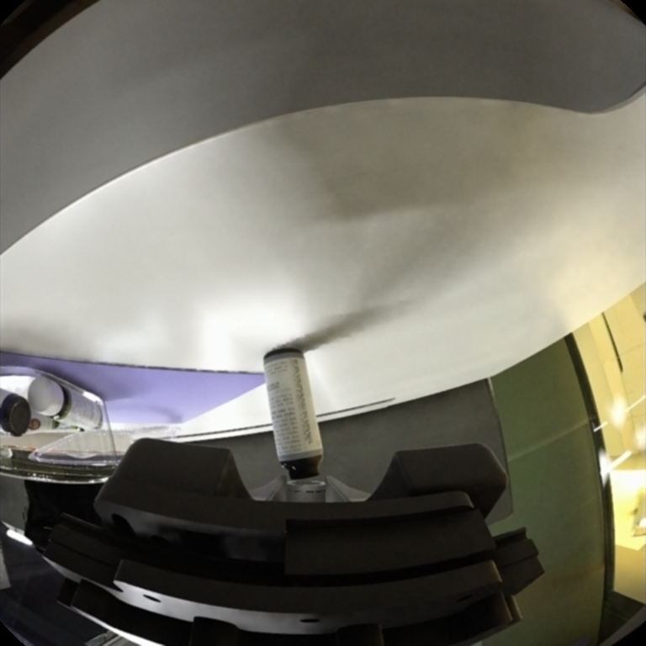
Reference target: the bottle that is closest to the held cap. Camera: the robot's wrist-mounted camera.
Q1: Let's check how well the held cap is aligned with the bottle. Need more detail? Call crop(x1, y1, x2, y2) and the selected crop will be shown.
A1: crop(250, 420, 350, 520)
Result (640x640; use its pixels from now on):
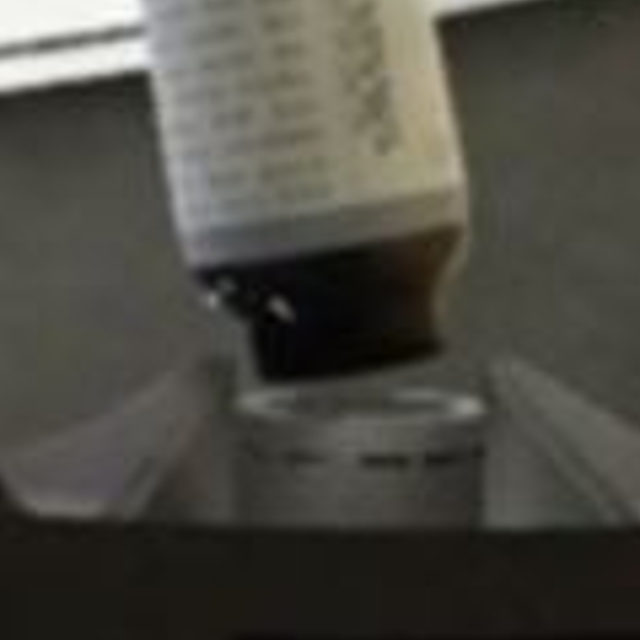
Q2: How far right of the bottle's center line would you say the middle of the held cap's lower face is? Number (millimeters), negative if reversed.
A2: -0.1
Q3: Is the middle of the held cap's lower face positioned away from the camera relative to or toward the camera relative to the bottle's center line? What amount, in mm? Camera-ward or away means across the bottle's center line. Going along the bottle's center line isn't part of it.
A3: Hard to tell from this view: probably between 8.0 mm toward and 11.0 mm away. A closer look or another angle would help.
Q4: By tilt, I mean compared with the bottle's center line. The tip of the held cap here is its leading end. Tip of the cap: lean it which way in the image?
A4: Left
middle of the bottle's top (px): [353, 365]
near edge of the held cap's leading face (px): [363, 421]
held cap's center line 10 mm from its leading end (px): [358, 518]
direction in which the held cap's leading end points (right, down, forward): [0.01, -0.92, 0.39]
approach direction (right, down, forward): [-0.19, -0.91, 0.37]
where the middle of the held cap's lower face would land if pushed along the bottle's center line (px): [352, 365]
